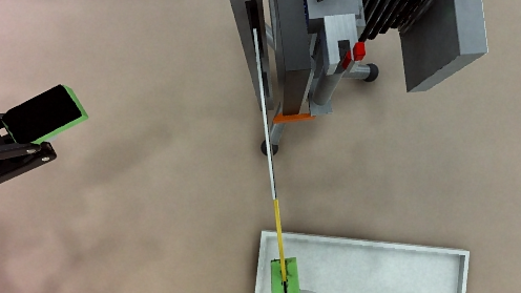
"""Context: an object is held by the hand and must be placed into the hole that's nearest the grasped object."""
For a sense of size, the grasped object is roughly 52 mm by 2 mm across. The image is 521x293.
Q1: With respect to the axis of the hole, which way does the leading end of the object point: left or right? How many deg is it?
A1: Right, 0.6°
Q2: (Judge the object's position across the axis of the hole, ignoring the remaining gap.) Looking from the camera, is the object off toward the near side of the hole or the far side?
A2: Near side
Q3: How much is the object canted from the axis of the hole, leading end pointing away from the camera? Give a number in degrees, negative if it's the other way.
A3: 1.1
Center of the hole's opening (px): (256, 34)
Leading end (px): (259, 56)
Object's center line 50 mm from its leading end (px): (268, 137)
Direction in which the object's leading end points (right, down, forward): [-0.11, -0.99, 0.02]
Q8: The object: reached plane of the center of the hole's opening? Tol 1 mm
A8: No
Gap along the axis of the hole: 14.8 mm
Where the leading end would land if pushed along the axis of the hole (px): (256, 32)
